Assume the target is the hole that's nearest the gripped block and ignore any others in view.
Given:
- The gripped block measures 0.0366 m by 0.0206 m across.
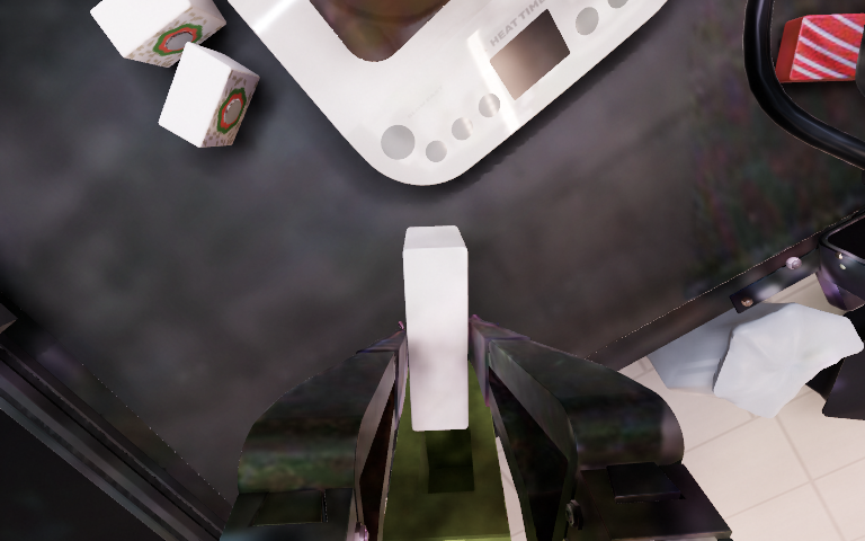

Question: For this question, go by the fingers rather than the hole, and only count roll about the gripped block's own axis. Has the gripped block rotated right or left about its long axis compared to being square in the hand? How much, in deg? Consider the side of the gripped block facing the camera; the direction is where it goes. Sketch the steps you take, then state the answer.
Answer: Across its leading end, its midline runs from [413, 401] to [463, 399]
Square in the fingers, that would run from [413, 402] to [463, 399]
So it's rolled about 2° left
Final answer: 2° left
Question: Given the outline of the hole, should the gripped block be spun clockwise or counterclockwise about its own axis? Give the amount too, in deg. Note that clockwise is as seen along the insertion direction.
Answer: 4° clockwise
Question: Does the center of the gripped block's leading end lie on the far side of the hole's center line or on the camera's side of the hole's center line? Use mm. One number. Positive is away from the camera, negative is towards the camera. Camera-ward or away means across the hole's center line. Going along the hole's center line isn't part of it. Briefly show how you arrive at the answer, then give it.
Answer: Leading end at [438, 400], hole at [445, 454]
Gap along the axis ≈ 22.3 mm
Pushed straight in, it lands at [444, 444]
Its miss has a component of 9.8 px away from the camera
Scale that way ≈ 1.77 px/mm
Offset = 9.8 / 1.77 = 5.5 mm
Final answer: 5.5
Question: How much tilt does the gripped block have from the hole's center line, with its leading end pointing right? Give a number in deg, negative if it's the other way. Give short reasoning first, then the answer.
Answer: Leading end at [438, 400]
50 mm back along its center line: [434, 284]
If it were straight, that would be at [423, 286]
The difference has a component of 11.9 px right
At about 2.71 px/mm, that's 11.9 / 2.71 = 4.4 mm
Its rear end leans asin(4.4 / 50) = 5° that way, so its leading end points left
Final answer: -5
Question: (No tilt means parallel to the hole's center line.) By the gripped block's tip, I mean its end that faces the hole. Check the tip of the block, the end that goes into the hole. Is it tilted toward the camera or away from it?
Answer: Toward the camera
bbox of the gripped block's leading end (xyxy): [412, 375, 468, 431]
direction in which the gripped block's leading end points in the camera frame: [0.03, 0.96, 0.29]
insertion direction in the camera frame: [0.12, 0.94, 0.32]
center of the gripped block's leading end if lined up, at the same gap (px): [439, 409]
